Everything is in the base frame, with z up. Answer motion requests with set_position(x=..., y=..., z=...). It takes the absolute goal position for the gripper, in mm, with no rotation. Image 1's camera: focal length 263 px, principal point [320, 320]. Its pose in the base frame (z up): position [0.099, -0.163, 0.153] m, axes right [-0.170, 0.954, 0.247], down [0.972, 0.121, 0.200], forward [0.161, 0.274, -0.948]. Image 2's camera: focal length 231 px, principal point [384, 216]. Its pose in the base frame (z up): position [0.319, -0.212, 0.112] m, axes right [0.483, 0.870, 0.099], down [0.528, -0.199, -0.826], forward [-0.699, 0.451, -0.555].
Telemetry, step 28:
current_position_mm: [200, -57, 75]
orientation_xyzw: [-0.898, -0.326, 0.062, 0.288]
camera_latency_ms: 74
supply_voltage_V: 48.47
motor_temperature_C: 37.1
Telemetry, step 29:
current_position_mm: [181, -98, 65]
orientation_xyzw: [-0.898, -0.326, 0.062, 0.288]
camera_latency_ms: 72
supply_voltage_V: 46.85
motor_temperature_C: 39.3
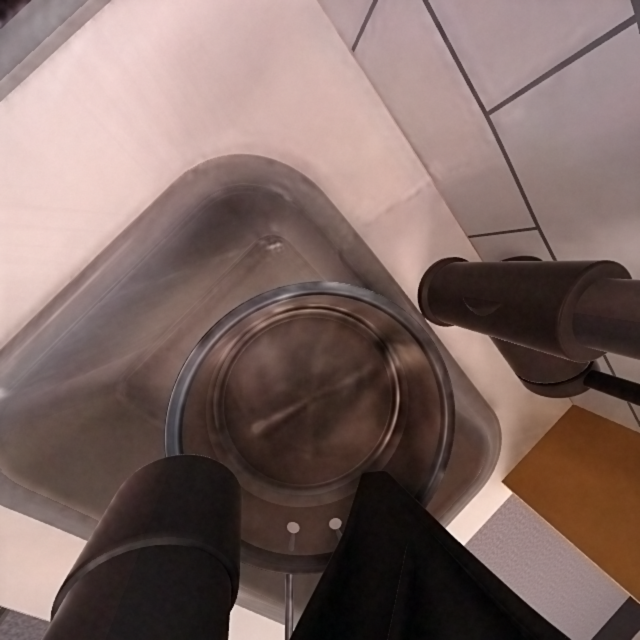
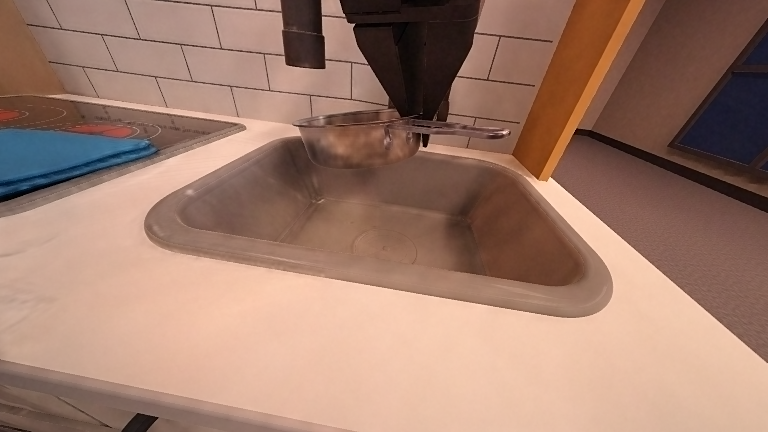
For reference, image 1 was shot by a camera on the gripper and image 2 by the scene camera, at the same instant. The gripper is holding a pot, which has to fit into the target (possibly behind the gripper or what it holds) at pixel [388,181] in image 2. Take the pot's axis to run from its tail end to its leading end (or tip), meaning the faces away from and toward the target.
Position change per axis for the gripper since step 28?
[-19, -41, -10]
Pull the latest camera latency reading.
72 ms
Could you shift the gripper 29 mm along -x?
set_position(x=152, y=-98, z=65)
